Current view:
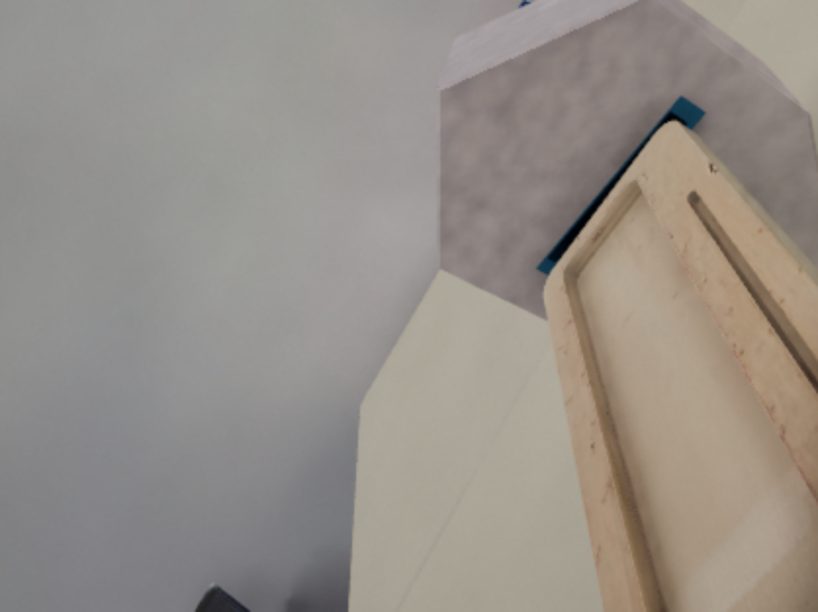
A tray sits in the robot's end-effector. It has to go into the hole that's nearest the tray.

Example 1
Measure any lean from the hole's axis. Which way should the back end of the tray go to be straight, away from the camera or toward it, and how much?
Away from the camera, 2 degrees.

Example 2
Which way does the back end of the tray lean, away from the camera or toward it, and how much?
Toward the camera, 2 degrees.

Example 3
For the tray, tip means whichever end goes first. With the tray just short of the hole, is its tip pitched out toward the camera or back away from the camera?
Back away from the camera

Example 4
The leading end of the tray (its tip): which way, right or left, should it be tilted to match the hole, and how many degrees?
Right, 7°

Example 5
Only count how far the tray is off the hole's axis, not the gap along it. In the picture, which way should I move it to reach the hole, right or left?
right

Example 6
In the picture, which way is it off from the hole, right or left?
left

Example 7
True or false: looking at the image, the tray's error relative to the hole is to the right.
False

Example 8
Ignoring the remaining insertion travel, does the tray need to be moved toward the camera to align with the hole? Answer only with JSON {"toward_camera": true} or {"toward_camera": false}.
{"toward_camera": false}

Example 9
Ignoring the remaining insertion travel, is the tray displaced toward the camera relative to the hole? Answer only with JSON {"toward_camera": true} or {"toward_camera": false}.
{"toward_camera": true}

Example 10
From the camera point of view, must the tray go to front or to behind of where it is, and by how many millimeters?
To behind, 6.1 mm
